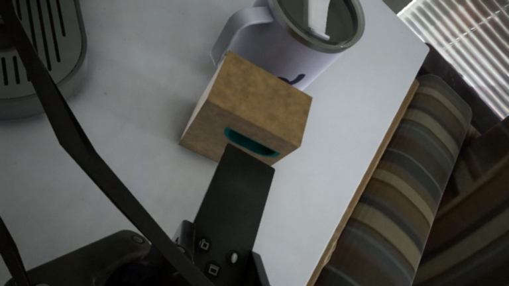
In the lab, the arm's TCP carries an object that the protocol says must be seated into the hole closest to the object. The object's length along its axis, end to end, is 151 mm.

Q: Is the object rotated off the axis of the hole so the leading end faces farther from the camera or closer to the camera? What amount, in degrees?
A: 9° farther

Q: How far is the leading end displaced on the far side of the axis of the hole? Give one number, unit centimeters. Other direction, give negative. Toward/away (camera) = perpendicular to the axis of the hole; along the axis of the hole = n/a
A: -1.1

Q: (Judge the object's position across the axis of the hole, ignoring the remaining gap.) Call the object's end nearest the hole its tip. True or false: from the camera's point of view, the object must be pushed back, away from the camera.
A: True
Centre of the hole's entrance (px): (249, 144)
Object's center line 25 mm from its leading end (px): (237, 189)
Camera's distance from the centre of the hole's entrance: 24.8 cm
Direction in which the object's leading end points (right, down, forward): [0.27, -0.73, 0.63]
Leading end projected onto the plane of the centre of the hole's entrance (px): (255, 138)
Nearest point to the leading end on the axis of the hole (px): (242, 165)
